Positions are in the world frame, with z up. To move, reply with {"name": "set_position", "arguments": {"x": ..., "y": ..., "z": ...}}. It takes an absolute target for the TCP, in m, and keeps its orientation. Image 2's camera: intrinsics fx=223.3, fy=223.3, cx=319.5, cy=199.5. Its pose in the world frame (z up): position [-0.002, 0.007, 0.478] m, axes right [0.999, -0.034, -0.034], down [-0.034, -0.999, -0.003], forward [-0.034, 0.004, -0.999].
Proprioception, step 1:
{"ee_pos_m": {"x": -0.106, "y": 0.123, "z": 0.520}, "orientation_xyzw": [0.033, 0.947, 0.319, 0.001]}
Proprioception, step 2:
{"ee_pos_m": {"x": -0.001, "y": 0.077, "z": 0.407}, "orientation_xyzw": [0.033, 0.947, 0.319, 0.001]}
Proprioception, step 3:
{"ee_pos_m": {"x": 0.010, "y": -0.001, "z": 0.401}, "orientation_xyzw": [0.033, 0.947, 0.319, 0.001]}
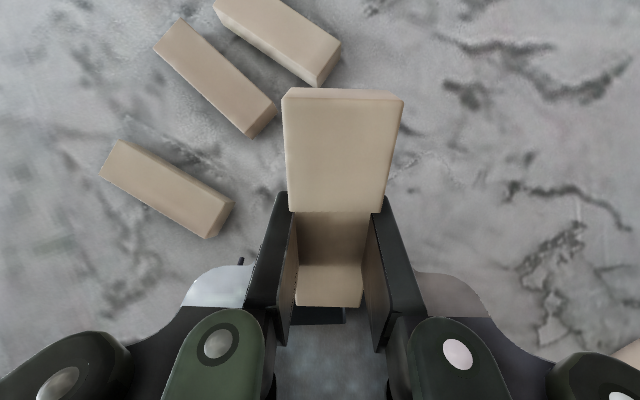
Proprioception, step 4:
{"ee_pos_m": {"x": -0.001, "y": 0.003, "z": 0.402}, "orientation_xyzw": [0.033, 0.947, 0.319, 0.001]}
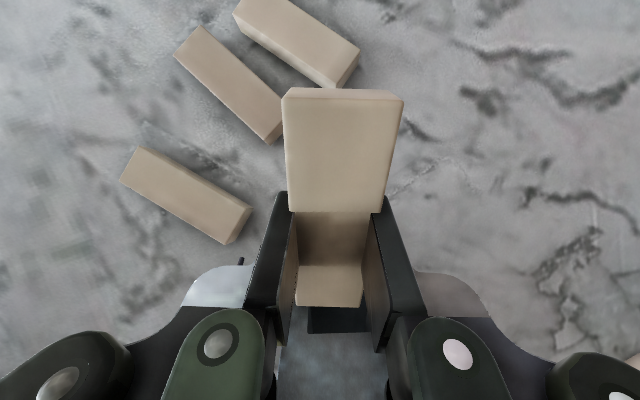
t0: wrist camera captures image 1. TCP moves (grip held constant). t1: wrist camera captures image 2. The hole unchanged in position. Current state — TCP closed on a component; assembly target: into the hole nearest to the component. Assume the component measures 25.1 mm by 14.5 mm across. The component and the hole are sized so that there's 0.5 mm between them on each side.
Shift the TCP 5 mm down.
{"name": "set_position", "arguments": {"x": -0.001, "y": 0.003, "z": 0.397}}
